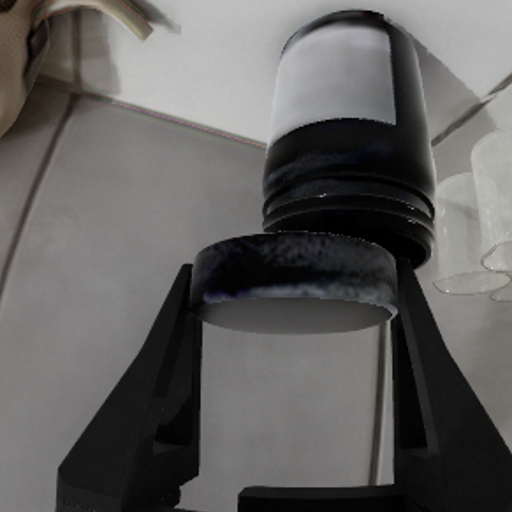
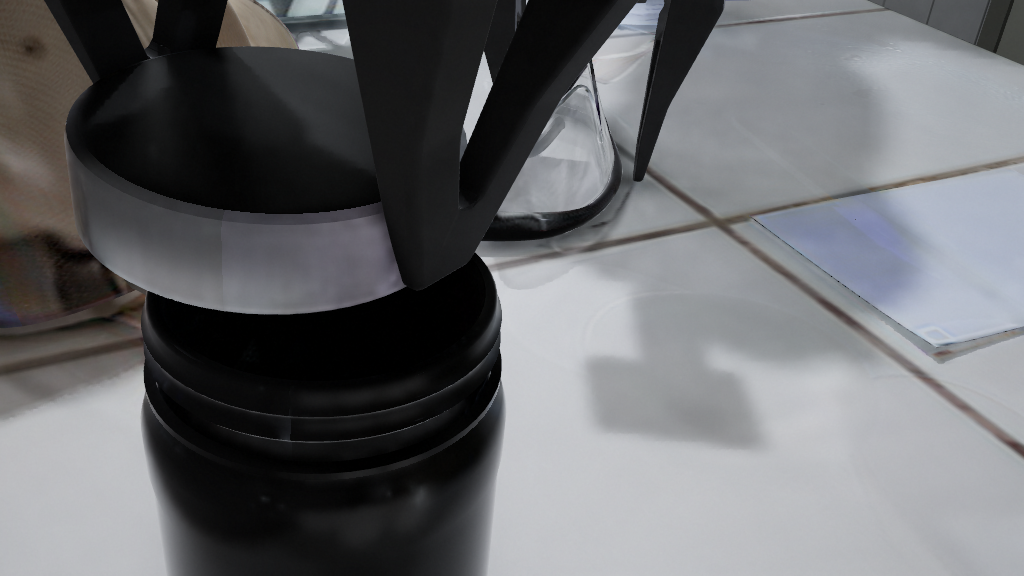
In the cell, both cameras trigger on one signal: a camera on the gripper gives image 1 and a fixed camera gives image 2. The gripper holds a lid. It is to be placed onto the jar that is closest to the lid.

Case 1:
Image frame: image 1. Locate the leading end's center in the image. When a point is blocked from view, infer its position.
(294, 270)

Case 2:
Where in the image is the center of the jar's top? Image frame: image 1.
(347, 258)

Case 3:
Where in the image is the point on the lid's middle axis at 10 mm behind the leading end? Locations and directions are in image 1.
(293, 300)

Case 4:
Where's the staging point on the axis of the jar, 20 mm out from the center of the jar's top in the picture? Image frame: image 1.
(344, 316)

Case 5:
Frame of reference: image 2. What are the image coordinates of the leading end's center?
(274, 205)

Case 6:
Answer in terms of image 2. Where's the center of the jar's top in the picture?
(326, 283)

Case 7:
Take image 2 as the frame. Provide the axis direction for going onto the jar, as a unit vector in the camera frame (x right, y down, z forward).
[-0.08, 0.84, 0.53]

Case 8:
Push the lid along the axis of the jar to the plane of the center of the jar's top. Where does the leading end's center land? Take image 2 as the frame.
(276, 237)

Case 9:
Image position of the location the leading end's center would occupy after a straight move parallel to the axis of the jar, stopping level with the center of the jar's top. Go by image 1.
(295, 251)

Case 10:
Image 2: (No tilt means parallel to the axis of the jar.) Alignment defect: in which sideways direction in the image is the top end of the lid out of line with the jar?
Right

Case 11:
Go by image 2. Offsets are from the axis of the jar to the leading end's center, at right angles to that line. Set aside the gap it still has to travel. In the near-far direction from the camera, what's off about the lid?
It's too far from the camera.

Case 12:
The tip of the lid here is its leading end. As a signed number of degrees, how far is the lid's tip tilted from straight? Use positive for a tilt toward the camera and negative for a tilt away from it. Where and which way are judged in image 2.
-3°

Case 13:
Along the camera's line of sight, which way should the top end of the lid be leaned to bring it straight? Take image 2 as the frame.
Away from the camera

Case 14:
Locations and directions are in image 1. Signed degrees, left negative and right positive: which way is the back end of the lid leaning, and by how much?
+4°

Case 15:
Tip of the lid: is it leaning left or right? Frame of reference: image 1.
Left.
